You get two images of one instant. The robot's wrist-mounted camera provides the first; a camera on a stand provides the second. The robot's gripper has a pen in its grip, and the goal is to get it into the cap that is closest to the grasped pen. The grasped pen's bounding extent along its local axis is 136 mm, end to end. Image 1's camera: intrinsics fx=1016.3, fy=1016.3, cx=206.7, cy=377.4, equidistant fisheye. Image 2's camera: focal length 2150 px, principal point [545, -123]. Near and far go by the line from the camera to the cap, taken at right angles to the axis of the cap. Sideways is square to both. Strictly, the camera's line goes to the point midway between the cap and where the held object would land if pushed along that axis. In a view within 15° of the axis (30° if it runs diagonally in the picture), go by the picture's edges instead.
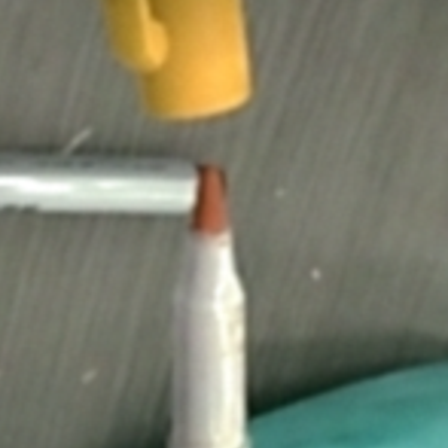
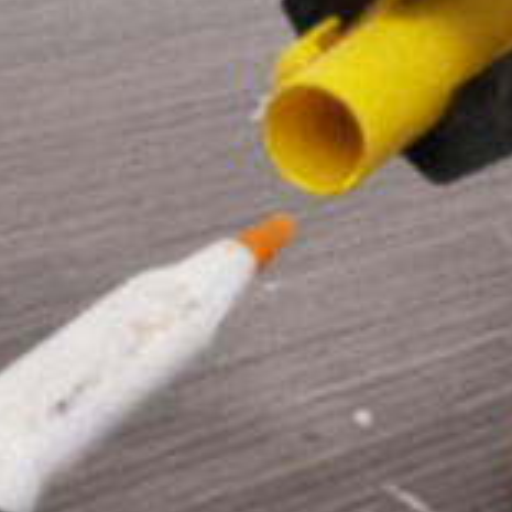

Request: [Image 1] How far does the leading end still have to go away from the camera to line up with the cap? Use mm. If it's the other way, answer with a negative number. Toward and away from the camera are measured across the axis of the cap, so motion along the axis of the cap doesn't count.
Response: -4.2

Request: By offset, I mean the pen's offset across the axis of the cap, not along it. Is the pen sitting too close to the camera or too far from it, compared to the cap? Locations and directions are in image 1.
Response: Too far

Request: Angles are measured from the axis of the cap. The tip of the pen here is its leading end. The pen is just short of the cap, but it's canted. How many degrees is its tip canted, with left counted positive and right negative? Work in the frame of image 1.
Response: -8°

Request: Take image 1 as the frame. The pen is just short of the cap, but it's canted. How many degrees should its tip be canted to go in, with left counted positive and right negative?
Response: +8°

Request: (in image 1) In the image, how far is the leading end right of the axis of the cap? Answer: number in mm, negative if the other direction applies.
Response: 0.2

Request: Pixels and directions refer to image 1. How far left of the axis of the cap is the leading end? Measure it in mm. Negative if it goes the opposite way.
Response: -0.2

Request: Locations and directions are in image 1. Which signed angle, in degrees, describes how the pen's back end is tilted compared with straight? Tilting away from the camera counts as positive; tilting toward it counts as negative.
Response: +2°

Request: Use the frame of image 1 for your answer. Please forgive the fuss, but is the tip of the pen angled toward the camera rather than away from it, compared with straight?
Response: Yes

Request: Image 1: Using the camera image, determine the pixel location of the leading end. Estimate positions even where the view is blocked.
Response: [208, 164]

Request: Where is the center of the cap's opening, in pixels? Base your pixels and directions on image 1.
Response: [197, 101]

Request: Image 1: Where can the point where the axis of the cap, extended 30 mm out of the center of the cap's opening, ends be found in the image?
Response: [234, 357]

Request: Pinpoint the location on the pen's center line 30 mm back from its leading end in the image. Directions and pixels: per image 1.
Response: [208, 396]

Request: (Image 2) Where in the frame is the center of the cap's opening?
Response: [313, 139]

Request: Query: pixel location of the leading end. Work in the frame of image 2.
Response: [288, 221]

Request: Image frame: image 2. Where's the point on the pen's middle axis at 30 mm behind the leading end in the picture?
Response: [45, 414]

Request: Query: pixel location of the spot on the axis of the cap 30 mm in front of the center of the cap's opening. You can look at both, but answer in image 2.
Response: [118, 287]

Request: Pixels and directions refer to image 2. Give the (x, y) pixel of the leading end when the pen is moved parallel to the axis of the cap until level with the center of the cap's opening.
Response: [336, 182]

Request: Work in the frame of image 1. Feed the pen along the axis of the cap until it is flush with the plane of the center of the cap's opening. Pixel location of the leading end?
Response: [197, 89]
